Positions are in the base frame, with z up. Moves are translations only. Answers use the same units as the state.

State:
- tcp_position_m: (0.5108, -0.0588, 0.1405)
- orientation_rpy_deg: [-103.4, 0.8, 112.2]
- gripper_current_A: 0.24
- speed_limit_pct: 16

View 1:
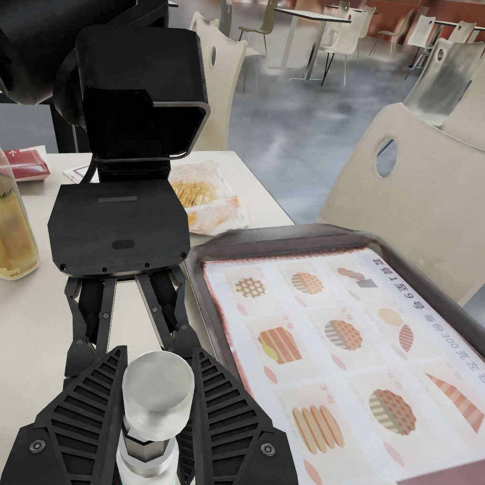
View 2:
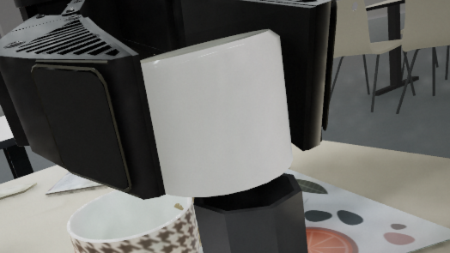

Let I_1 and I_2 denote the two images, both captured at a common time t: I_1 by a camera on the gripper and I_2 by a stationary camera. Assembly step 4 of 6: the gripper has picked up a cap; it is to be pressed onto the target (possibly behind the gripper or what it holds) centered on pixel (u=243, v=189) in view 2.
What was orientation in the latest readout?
[-103.4, 0.8, 112.2]

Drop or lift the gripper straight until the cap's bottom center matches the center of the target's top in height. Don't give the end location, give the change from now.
(0.0000, 0.0000, -0.0078)

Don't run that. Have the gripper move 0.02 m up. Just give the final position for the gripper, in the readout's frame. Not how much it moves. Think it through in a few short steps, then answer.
Now at (0.5108, -0.0588, 0.1405)
Move by (0.0000, 0.0000, 0.0200)
x: 0.5108 + 0.0000 = 0.5108
y: -0.0588 + 0.0000 = -0.0588
z: 0.1405 + 0.0200 = 0.1605
So: (0.5108, -0.0588, 0.1605)
